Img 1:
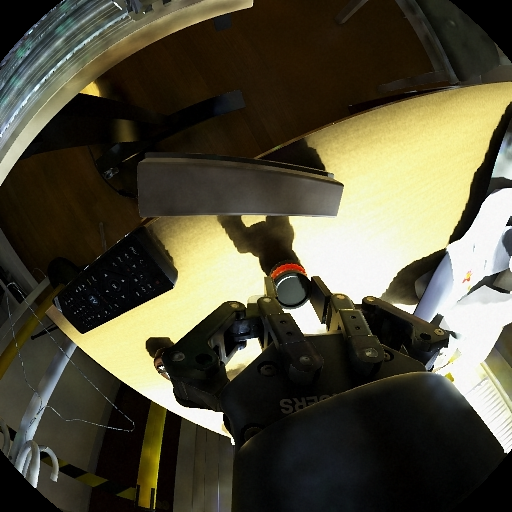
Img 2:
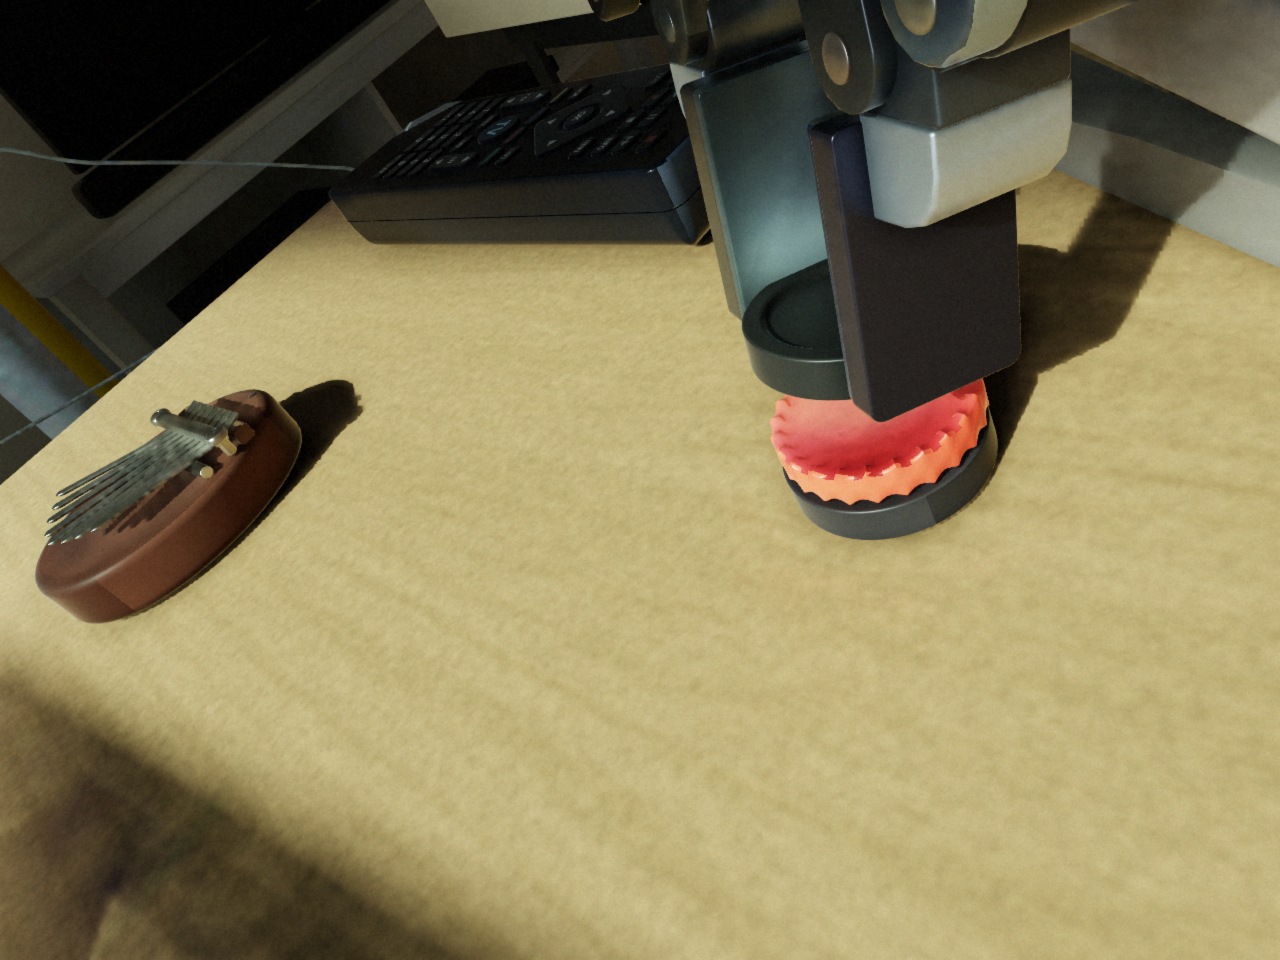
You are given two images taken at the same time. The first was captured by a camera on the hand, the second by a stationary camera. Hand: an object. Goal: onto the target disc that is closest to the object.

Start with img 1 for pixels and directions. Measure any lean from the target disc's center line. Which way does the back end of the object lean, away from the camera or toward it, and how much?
Toward the camera, 11 degrees.

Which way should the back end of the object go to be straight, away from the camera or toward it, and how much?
Away from the camera, 11 degrees.

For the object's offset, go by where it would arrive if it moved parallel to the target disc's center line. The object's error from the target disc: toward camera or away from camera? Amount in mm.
Toward camera, 2.4 mm.

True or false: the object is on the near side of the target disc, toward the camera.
True

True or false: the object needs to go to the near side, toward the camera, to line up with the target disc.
False
